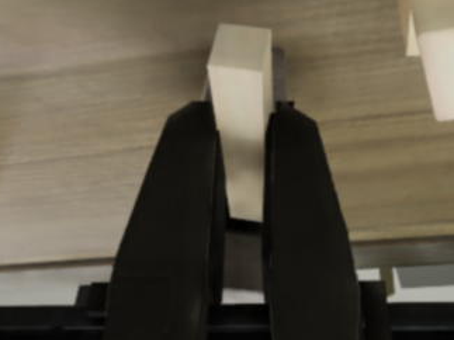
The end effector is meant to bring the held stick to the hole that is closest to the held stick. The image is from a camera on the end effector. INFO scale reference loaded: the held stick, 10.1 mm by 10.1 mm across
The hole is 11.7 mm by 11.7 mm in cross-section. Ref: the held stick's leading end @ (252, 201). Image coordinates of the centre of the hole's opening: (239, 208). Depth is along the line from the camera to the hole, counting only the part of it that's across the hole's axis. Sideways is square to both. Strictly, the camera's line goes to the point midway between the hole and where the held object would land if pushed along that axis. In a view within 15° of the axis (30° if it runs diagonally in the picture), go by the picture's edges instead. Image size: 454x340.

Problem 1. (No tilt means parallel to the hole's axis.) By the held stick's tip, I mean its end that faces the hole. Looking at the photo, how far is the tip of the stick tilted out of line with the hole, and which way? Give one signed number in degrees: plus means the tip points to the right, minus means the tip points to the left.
12°
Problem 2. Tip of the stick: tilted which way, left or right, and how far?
12° to the right
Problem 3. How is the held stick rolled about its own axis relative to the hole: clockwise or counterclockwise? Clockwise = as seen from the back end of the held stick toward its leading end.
clockwise
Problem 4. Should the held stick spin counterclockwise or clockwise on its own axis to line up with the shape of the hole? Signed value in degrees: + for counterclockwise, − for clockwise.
7
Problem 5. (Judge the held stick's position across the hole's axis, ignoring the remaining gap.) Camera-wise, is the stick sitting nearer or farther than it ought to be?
farther
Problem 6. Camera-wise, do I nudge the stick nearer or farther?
nearer
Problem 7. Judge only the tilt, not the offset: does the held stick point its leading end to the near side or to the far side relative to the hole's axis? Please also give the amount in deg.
7 deg to the far side
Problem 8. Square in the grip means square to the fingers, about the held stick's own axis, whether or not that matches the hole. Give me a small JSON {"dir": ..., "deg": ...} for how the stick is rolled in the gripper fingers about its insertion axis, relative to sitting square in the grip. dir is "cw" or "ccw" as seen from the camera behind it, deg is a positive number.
{"dir": "cw", "deg": 9}
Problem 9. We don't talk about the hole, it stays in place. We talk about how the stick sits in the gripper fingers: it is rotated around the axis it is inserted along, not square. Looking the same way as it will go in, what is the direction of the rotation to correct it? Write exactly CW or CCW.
CCW
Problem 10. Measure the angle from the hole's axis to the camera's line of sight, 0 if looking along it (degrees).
25
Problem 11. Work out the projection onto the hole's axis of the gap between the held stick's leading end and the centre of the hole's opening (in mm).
4
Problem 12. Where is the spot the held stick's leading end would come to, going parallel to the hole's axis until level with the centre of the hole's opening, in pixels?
(249, 207)
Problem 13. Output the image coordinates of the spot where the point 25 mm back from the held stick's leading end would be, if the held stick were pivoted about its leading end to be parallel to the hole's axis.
(273, 156)
